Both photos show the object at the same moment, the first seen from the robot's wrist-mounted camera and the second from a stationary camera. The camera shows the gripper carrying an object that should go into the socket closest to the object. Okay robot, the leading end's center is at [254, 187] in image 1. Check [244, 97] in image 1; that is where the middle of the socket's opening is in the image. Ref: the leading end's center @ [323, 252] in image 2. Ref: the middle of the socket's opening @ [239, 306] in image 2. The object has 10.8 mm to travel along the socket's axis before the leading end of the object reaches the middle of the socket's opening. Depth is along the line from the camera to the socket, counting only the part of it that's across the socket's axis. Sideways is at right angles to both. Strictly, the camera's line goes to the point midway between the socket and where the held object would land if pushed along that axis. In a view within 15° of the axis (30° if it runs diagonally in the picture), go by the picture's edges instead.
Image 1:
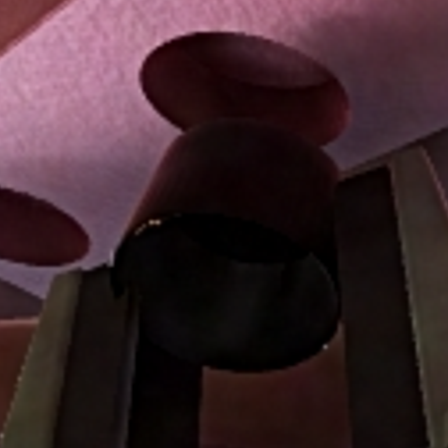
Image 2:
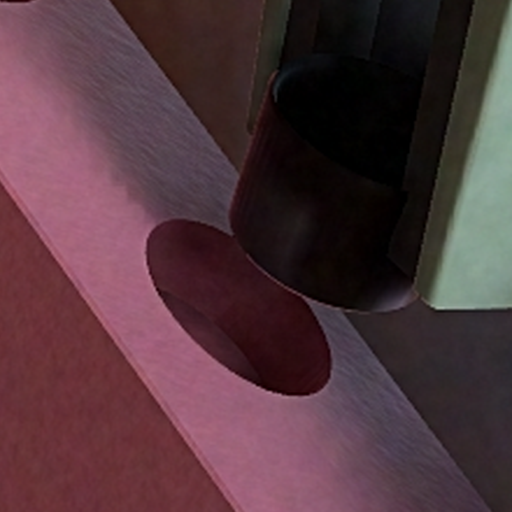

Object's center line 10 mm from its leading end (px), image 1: [239, 241]
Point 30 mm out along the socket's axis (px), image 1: [197, 301]
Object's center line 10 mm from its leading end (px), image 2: [354, 186]
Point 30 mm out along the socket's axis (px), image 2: [394, 140]
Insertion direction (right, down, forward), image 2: [-0.57, 0.66, 0.49]
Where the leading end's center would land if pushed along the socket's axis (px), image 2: [268, 310]
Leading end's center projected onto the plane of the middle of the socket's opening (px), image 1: [269, 118]
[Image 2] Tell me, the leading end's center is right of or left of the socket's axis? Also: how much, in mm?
2.9 mm right
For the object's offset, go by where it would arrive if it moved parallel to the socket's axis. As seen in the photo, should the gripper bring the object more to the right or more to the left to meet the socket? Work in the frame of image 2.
It should bring it more to the left.
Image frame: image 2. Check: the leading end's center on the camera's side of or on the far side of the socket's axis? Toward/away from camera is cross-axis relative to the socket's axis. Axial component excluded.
Far side
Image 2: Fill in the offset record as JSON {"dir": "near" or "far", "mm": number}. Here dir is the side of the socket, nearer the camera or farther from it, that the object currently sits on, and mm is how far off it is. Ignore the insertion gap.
{"dir": "far", "mm": 4.4}
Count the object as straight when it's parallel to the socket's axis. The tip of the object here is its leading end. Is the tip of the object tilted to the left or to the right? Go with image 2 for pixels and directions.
The tip is tilted to the right.
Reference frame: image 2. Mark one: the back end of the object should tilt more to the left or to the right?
right
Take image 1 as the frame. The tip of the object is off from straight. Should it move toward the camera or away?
toward
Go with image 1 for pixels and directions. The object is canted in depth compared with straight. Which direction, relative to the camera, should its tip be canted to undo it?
Toward the camera
